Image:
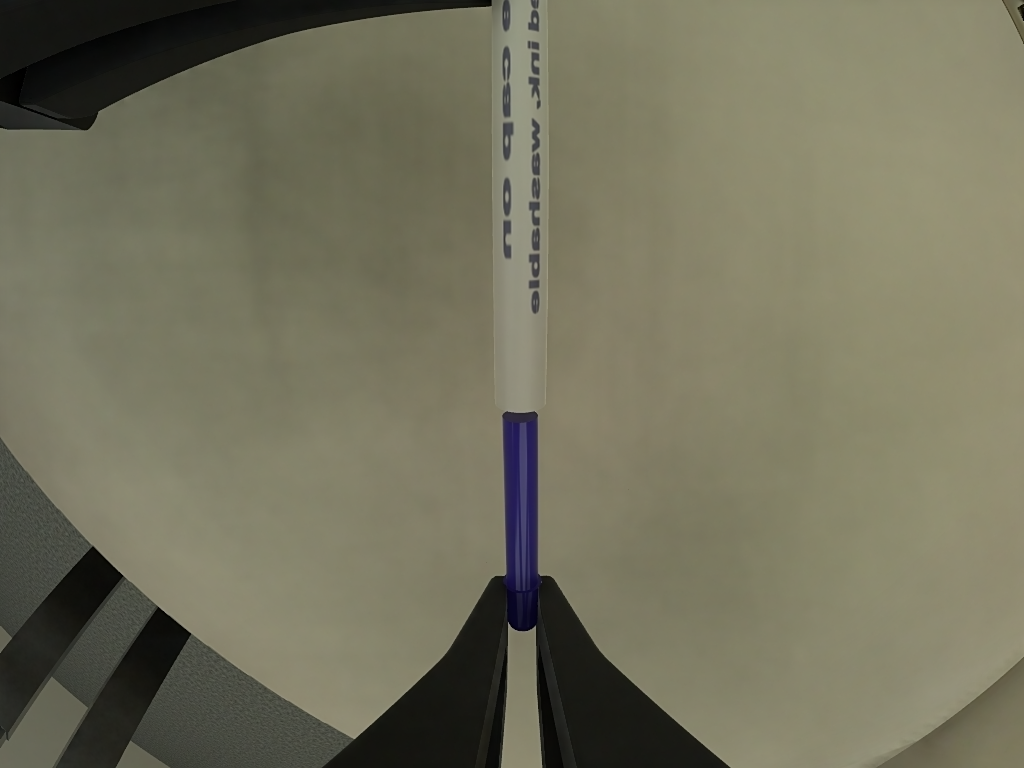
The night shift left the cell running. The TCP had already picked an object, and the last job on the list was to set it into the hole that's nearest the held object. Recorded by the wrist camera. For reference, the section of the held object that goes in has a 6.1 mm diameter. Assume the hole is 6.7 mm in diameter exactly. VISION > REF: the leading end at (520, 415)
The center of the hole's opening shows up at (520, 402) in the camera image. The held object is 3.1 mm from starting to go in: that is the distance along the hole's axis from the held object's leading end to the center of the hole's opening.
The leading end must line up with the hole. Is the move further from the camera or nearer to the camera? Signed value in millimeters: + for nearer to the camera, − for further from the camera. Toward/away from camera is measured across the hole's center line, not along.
1.9
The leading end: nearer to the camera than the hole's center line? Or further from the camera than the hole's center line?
Further
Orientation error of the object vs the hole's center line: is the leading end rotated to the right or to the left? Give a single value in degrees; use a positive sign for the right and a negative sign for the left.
-1
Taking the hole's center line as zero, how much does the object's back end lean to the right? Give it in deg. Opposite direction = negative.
1
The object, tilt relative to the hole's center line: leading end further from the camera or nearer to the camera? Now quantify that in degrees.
0 deg
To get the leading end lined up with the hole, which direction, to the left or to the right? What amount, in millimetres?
0.0 mm
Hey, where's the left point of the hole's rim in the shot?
(499, 402)
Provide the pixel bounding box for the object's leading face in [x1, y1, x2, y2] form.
[502, 408, 538, 422]
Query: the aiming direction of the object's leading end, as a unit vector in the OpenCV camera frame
[-0.02, -0.94, -0.34]
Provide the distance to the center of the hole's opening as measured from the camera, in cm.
8.0 cm
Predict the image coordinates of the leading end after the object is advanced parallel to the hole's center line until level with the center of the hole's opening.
(520, 398)
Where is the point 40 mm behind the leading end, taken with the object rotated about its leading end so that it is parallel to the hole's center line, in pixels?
(519, 591)
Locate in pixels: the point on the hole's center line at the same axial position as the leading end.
(520, 420)
